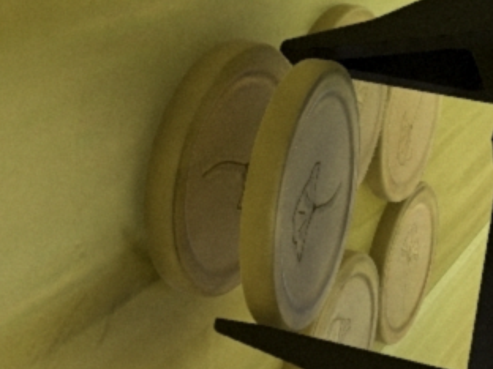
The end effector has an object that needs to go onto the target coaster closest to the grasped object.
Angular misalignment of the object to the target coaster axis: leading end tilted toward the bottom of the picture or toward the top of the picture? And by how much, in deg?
down, 3.8°
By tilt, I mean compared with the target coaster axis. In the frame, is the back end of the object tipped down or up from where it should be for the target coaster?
up
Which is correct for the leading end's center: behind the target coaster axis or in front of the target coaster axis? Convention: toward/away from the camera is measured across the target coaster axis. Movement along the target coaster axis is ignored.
in front
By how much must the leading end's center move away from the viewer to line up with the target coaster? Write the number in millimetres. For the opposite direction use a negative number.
5.7
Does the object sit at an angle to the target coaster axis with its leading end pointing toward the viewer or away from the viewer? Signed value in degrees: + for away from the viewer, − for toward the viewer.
-5.8
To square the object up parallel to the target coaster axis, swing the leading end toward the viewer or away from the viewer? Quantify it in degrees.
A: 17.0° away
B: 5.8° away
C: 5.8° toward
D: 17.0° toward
B
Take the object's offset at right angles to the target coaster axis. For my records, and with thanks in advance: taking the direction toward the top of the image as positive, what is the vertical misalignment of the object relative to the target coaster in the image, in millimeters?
-3.4 mm
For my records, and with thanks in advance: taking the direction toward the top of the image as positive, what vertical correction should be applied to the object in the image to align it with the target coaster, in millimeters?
+3.4 mm
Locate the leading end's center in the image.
x=292, y=191
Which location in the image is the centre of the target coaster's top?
x=243, y=169
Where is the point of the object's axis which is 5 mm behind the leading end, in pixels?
x=308, y=194
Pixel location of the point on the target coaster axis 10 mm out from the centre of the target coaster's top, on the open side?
x=272, y=175
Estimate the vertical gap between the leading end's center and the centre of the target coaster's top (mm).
20.0 mm
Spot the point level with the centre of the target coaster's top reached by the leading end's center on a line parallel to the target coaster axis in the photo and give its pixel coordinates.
x=232, y=178
